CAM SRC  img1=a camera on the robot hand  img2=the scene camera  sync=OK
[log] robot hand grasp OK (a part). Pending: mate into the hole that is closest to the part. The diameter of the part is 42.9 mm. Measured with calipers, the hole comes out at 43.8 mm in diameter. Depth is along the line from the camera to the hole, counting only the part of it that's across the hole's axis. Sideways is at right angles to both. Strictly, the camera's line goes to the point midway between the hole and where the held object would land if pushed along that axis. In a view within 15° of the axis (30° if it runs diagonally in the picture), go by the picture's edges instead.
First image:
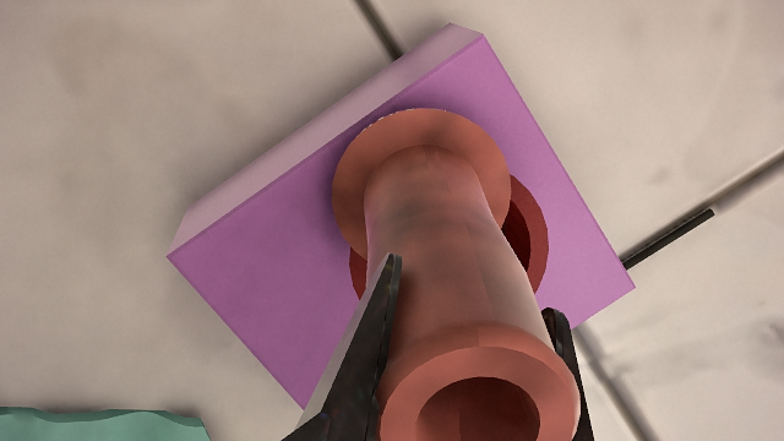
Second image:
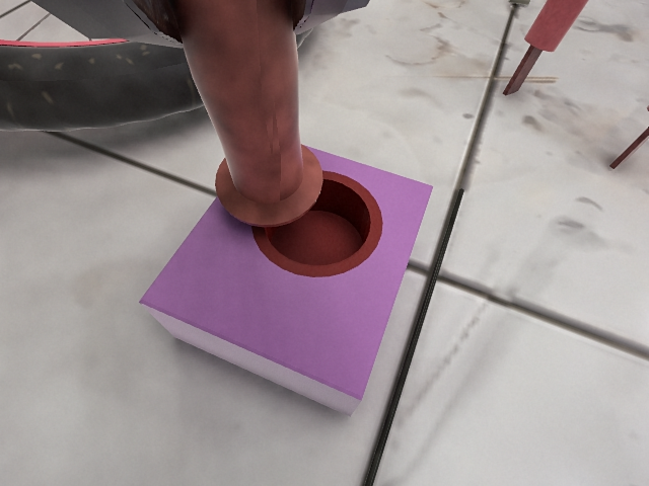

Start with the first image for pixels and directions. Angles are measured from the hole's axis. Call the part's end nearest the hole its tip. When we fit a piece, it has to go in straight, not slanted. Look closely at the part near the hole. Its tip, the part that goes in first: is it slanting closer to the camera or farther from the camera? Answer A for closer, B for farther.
A
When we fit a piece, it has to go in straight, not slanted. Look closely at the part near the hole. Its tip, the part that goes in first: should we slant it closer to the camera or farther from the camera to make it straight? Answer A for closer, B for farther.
B
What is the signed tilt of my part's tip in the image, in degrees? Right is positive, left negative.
6°
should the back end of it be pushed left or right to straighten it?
right
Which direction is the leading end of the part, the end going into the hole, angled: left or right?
right
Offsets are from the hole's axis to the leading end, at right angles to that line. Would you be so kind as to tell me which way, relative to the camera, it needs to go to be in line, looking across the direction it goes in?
Away from the camera
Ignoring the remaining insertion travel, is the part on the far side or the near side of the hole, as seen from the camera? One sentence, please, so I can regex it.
It is on the near side.
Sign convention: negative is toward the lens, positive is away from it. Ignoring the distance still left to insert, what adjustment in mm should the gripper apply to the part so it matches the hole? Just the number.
22.9
